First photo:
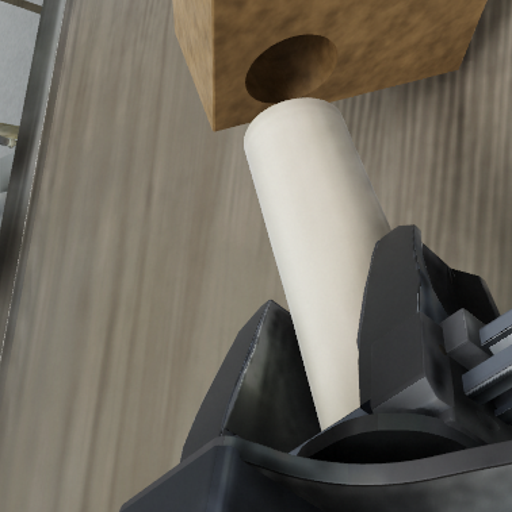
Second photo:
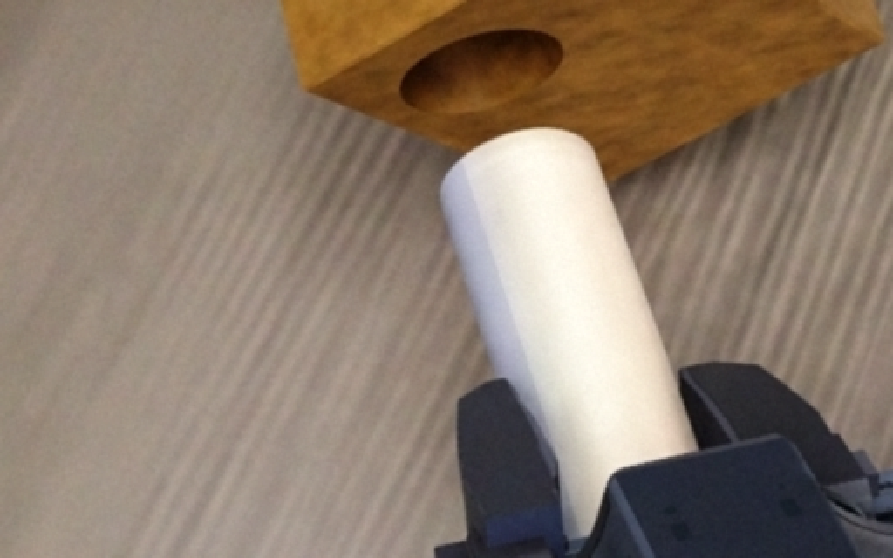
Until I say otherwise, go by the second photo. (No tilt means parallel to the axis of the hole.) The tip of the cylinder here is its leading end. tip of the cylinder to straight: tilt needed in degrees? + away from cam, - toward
-9°

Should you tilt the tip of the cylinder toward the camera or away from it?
toward

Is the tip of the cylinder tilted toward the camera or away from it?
away

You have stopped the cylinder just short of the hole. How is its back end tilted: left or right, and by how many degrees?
Right, 2°

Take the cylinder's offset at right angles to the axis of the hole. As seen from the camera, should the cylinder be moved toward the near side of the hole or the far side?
far

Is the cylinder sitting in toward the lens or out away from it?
in

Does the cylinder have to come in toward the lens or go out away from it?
out
